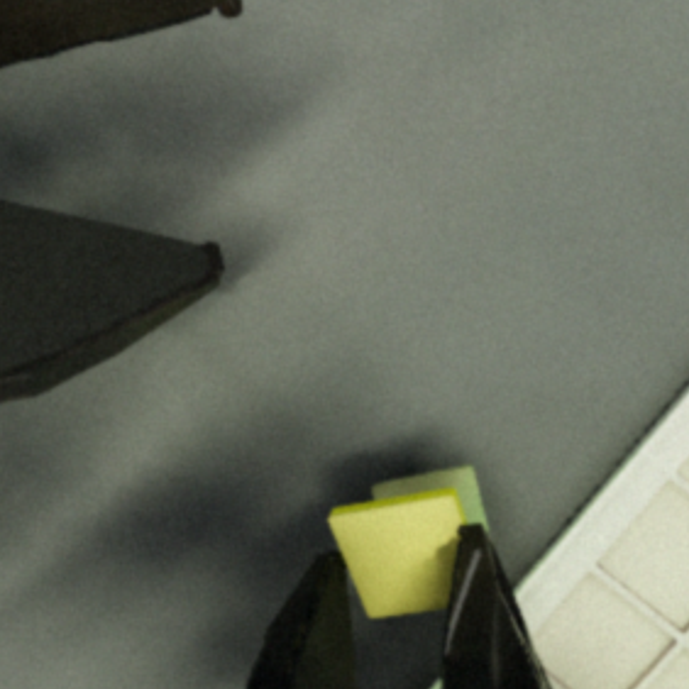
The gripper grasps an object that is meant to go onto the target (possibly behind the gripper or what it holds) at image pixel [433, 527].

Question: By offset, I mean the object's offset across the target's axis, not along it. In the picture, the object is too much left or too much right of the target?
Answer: Too much left
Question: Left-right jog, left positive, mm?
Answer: -3.2 mm
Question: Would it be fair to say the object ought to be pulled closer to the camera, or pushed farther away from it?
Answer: pushed
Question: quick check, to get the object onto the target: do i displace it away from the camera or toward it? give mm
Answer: away from the camera, 5.9 mm
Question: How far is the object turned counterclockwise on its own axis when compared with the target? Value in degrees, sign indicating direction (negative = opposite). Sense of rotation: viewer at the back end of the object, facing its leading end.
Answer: 1
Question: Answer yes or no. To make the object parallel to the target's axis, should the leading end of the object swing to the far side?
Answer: Yes
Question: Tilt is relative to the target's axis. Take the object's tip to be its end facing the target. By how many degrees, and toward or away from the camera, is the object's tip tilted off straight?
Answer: 17 degrees, toward the camera.
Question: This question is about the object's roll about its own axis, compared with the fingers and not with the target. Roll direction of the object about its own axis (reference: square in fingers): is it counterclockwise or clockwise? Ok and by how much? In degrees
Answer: 0°
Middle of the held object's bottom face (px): (411, 550)
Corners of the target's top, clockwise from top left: (370, 487), (472, 465), (496, 567), (395, 586)
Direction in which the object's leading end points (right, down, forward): [0.14, -0.38, 0.91]
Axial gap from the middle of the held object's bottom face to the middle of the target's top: 31.9 mm
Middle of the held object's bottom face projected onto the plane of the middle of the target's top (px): (427, 501)
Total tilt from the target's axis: 17°
